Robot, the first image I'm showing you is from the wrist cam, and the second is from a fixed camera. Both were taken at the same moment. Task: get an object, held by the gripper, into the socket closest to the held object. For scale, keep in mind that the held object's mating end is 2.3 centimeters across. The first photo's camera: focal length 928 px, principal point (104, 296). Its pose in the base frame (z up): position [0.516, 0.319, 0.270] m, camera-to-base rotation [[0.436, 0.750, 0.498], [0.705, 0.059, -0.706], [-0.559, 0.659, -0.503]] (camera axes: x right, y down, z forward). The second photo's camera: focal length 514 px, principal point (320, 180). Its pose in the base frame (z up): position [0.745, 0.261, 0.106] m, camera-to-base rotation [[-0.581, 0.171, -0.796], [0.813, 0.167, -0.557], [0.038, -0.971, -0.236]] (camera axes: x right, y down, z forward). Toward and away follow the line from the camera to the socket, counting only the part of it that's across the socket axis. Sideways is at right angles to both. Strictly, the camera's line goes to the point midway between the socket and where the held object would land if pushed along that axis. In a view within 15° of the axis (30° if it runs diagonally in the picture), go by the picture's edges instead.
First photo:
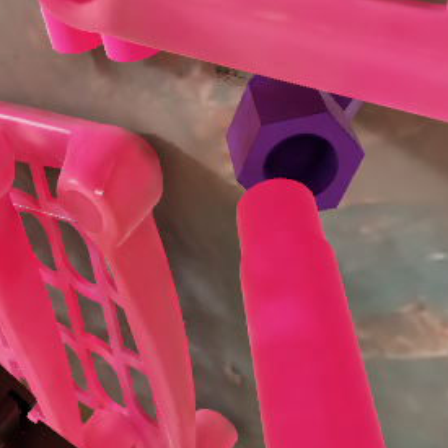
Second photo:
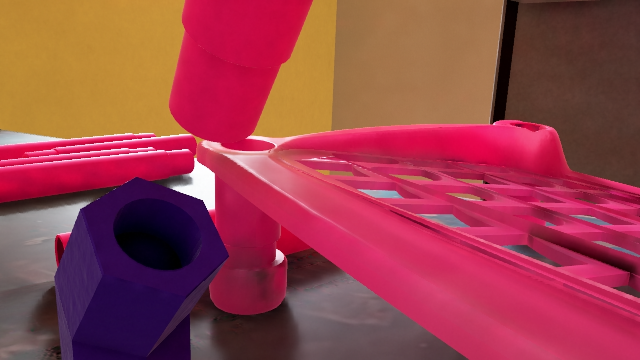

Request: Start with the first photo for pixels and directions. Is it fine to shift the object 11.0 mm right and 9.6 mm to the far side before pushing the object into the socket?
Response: Not yet. Tilt the object's rear end 4 degrees right and 8 degrees to the near side, pivoting on its leading end. Then make that move, and push it straight in.
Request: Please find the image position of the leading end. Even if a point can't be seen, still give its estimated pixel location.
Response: (275, 208)
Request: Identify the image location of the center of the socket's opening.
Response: (300, 167)
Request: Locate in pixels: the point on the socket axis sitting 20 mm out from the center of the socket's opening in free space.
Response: (312, 199)
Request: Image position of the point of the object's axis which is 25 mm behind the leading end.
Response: (287, 267)
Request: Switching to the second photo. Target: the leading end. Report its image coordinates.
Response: (213, 114)
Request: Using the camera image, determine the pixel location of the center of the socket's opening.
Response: (159, 232)
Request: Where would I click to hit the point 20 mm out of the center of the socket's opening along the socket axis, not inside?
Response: (185, 184)
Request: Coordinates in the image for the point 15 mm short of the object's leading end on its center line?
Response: (228, 66)
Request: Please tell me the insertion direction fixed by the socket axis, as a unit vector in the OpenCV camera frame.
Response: [-0.50, 0.66, 0.56]
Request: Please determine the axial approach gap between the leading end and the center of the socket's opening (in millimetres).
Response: 33.0 mm
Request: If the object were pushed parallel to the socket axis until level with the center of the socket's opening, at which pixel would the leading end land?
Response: (170, 196)
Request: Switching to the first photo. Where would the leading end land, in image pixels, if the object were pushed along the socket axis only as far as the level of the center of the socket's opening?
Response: (259, 155)
